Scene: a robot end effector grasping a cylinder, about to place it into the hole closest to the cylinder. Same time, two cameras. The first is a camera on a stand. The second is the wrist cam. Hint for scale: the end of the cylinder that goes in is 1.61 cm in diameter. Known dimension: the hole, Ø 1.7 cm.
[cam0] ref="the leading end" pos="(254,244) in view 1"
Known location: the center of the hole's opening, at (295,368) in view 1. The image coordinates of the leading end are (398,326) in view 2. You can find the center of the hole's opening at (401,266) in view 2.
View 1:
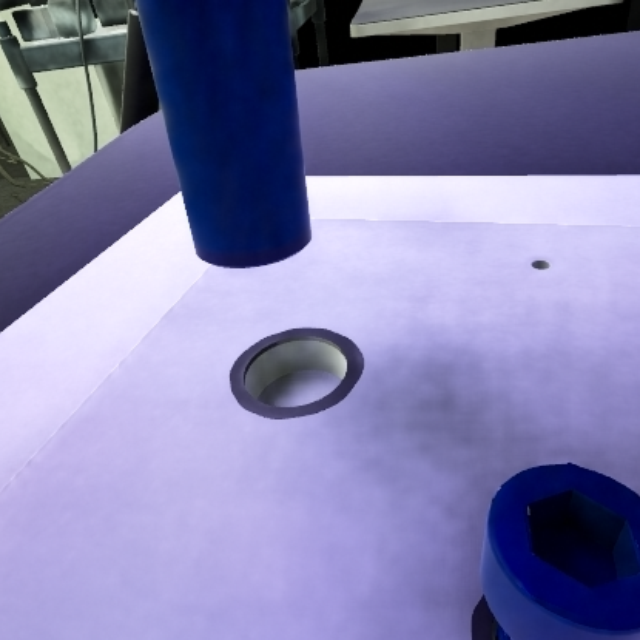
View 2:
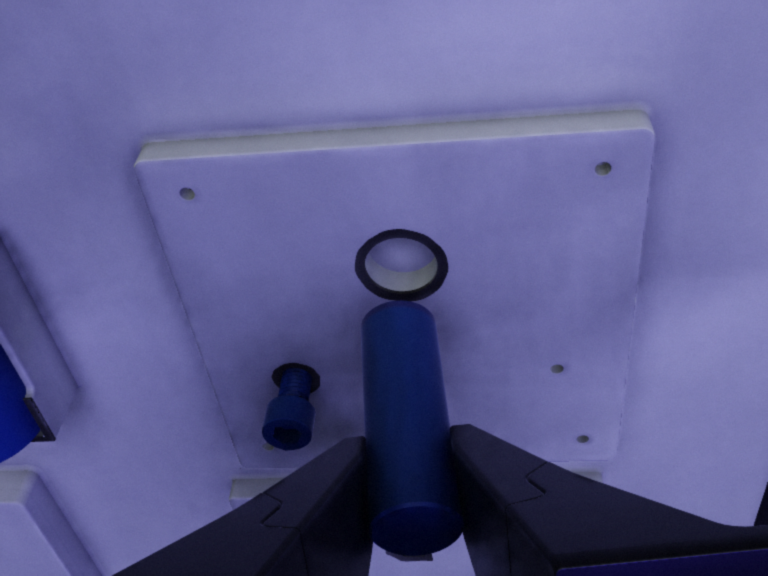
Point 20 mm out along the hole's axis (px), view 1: (271,262)
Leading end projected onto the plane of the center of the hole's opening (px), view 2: (402,259)
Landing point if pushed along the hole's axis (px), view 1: (283,365)
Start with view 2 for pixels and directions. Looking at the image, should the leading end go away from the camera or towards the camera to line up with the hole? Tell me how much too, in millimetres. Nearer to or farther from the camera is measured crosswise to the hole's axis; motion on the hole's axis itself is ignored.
Away, 2.2 mm
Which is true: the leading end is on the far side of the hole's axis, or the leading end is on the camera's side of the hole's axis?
Camera's side
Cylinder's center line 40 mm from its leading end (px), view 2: (411,484)
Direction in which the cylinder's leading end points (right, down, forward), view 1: [0.09, 0.84, 0.54]
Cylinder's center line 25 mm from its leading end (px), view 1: (218,36)
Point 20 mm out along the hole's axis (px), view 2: (397,326)
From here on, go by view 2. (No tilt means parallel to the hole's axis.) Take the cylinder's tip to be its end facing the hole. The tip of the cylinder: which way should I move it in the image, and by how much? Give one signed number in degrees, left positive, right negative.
-6°
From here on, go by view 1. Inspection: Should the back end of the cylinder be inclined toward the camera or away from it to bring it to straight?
The back end should be inclined 5° toward the camera.
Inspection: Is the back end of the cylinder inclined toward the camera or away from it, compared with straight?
The back end is inclined 5° away from the camera.
